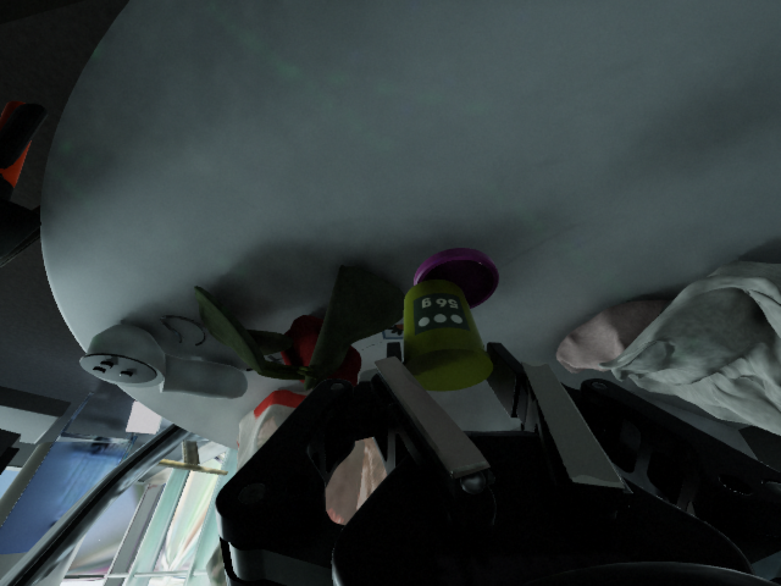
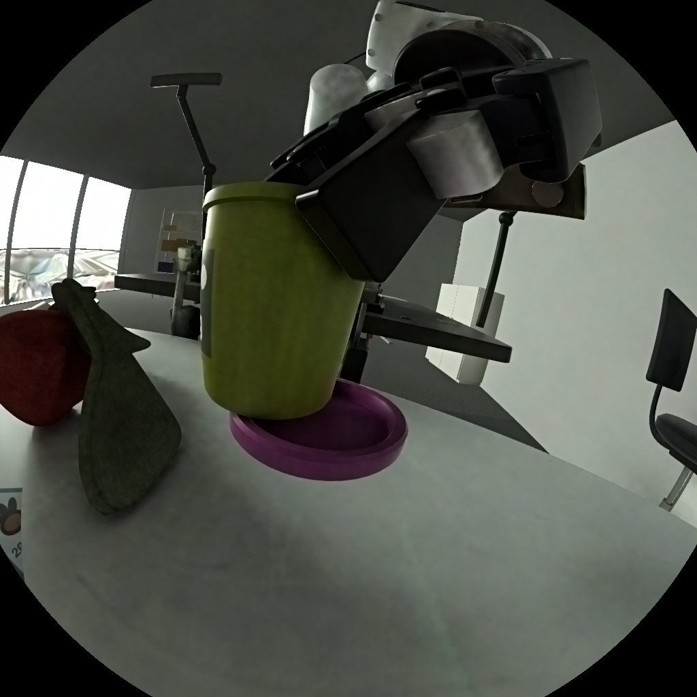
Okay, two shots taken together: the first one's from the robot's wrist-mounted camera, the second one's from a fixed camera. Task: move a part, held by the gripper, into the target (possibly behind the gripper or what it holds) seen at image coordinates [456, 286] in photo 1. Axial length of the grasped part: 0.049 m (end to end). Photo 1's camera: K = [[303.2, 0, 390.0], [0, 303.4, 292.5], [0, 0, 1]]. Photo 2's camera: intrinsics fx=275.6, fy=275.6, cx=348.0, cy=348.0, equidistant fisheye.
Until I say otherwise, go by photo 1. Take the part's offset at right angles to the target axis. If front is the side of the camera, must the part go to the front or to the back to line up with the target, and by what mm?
To the front, 7.0 mm.
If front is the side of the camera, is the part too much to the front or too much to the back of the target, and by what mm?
Too much to the back, 7.0 mm.
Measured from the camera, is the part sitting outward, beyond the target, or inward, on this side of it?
Outward
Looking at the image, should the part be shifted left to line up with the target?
No
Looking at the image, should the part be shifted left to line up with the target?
No
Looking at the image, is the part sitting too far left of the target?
Yes
